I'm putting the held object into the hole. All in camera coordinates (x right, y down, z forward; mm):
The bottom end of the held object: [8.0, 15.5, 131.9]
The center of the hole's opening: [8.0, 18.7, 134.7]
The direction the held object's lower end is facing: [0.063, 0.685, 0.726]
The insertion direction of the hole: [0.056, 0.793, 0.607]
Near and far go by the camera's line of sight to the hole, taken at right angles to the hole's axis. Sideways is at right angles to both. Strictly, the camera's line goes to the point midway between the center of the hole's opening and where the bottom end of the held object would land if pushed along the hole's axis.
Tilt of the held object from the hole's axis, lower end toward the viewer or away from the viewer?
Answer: away
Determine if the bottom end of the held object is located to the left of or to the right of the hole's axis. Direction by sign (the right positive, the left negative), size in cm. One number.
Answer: +0.02
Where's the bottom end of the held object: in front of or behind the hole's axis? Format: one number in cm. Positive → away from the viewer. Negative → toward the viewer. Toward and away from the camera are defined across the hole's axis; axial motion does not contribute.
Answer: -0.04
